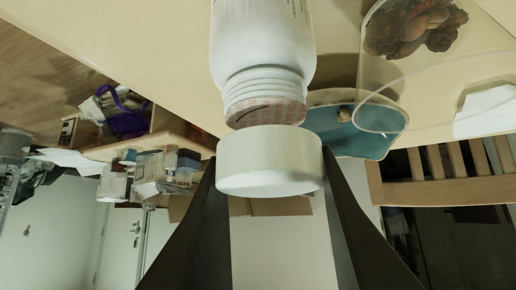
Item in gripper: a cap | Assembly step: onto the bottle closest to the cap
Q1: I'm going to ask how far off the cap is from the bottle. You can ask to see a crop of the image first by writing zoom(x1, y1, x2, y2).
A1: zoom(170, 70, 350, 250)
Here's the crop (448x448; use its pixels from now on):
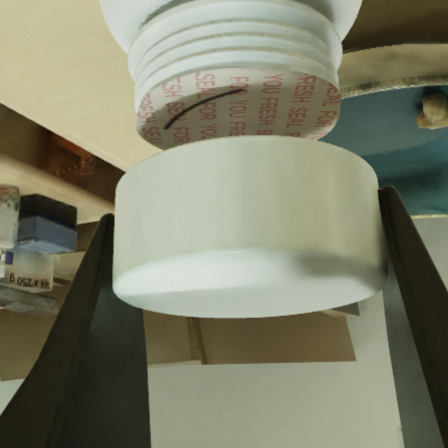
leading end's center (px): [245, 195]

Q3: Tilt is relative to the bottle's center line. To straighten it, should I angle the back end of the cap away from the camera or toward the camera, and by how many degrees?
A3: Away from the camera, 4.7 degrees

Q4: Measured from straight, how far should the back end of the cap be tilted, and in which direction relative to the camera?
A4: 4.7°, away from the camera
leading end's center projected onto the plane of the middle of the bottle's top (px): [241, 127]

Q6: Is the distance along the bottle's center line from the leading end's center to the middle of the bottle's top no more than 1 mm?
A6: no
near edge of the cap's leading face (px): [242, 134]
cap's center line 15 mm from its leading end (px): [249, 280]
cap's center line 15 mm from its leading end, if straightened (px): [250, 282]

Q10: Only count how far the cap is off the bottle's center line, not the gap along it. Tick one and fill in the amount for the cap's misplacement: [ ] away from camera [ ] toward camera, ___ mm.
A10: Away from camera, 1.7 mm

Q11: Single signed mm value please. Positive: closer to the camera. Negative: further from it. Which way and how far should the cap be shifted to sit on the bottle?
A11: 1.7
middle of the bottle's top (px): [239, 123]
